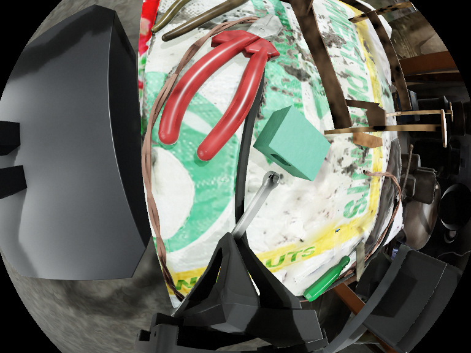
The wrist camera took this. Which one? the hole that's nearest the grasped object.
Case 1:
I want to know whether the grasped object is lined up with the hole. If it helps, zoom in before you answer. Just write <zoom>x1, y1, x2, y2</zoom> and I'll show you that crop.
<zoom>210, 140, 320, 250</zoom>
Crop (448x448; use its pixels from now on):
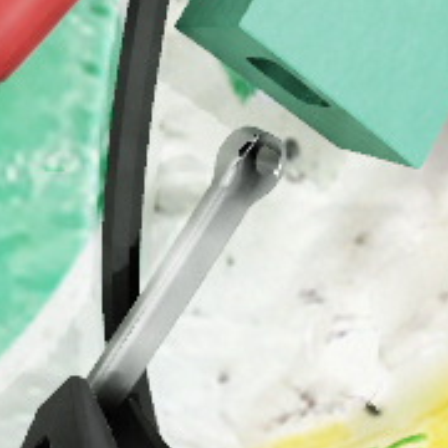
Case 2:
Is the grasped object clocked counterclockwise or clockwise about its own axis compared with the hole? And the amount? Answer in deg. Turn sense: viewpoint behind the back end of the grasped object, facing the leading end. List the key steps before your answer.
Across its leading end, its midline runs from (256, 123) to (281, 142)
Matched to the hole, that would run from (254, 122) to (283, 143)
So it's rolled about 13° clockwise
Answer: 13 degrees clockwise
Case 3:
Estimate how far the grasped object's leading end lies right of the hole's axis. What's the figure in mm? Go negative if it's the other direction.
1.9
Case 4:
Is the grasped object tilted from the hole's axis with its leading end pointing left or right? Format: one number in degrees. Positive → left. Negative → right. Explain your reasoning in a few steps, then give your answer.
Leading end at (269, 132)
50 mm back along its center line: (139, 338)
If it were straight, that would be at (142, 342)
The difference has a component of 4.8 px left
At about 4.84 px/mm, that's 4.8 / 4.84 = 1.0 mm
Its back end leans asin(1.0 / 50) = 1° that way, so its leading end points right
Answer: -1
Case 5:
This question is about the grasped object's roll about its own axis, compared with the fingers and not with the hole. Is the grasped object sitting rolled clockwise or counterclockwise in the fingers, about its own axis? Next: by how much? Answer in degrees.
14 degrees clockwise
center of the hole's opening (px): (288, 82)
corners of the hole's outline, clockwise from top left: (240, 56), (272, 58), (335, 108), (301, 102)
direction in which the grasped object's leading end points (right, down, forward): [0.53, -0.85, -0.02]
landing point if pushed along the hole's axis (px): (299, 79)
